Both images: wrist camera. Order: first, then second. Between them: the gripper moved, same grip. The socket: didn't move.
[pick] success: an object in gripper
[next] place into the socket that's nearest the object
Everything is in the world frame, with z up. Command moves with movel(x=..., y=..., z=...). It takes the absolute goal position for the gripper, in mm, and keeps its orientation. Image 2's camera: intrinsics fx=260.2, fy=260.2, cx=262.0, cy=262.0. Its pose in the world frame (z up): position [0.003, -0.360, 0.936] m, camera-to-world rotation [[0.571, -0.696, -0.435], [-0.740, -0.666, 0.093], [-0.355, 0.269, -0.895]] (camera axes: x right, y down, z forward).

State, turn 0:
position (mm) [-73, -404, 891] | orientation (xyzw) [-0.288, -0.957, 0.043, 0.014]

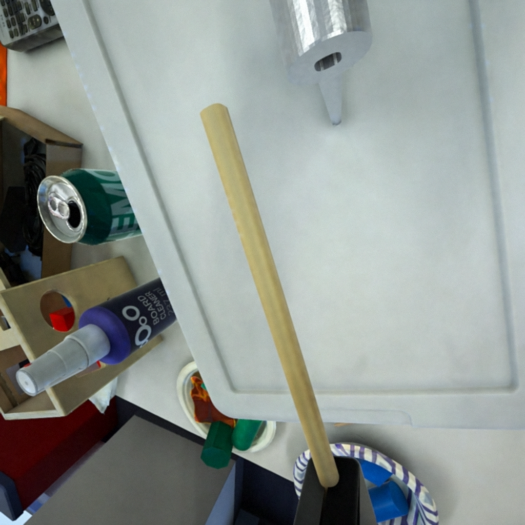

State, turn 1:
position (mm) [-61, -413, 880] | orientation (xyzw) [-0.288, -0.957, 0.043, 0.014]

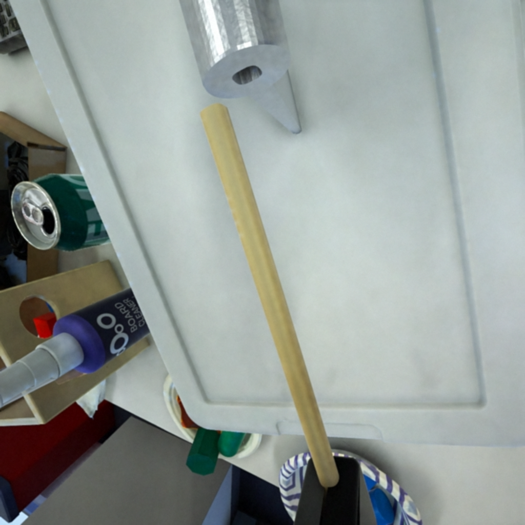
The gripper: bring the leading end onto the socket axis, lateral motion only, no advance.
movel(x=-56, y=-417, z=873)
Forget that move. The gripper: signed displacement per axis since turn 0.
[12, -9, -11]
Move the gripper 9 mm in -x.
movel(x=-70, y=-413, z=880)
